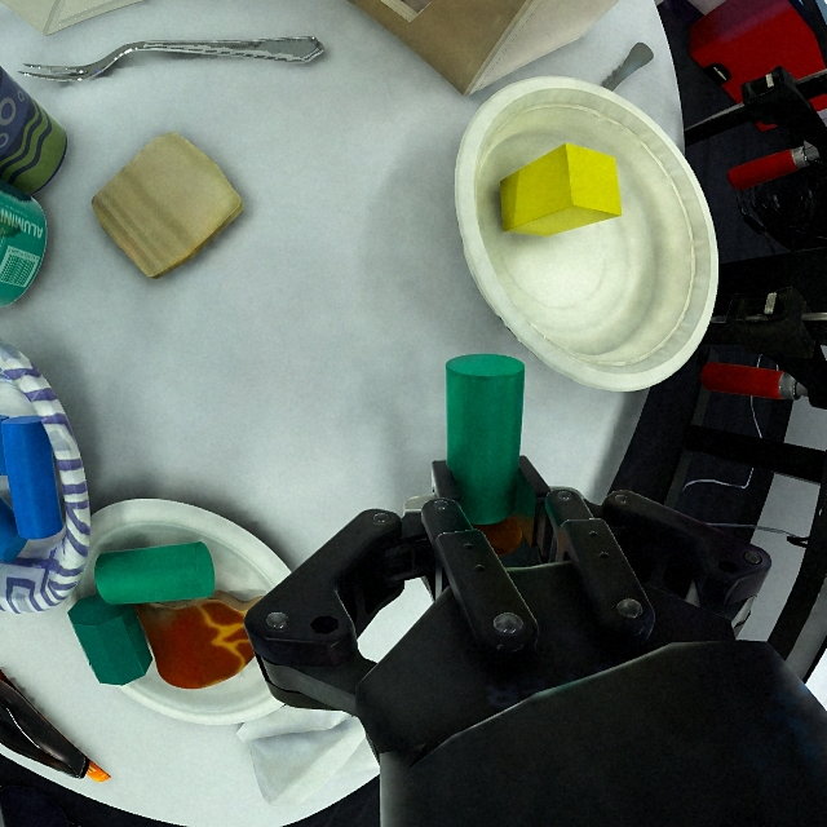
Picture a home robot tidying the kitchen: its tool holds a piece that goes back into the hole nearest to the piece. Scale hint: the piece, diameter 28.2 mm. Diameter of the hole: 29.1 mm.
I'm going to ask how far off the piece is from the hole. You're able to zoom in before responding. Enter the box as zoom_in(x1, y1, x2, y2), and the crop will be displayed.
zoom_in(260, 320, 590, 650)
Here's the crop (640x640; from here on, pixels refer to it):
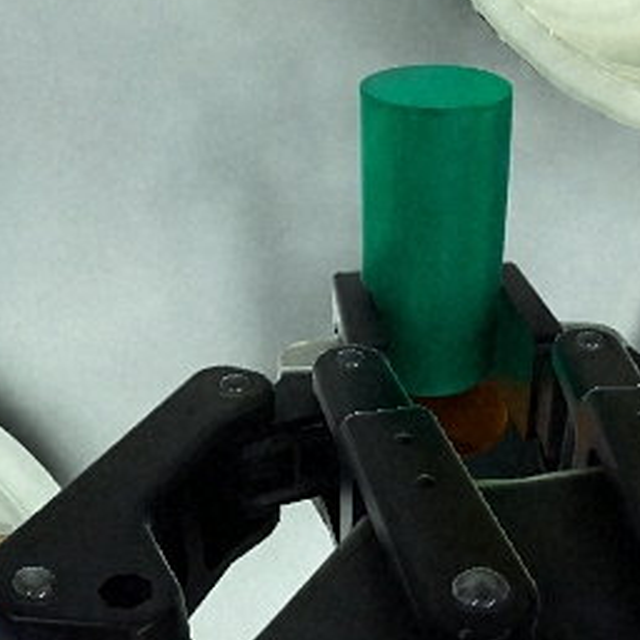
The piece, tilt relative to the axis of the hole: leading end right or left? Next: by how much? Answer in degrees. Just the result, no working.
Right, 1°
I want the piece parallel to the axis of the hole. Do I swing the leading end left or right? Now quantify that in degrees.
Left, 1°
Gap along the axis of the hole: 7.7 mm
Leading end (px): (428, 357)
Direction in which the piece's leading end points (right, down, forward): [0.04, 0.92, 0.39]
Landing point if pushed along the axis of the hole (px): (426, 385)
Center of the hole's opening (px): (438, 410)
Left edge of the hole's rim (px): (369, 405)
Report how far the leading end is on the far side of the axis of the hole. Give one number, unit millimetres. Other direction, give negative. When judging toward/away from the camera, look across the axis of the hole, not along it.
8.1
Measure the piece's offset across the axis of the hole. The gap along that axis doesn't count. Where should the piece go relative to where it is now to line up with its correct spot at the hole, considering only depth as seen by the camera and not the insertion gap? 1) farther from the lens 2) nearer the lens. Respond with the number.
2
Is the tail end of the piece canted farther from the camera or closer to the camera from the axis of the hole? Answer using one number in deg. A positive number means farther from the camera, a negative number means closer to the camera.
1
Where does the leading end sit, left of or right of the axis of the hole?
Left
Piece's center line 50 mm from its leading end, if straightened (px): (438, 134)
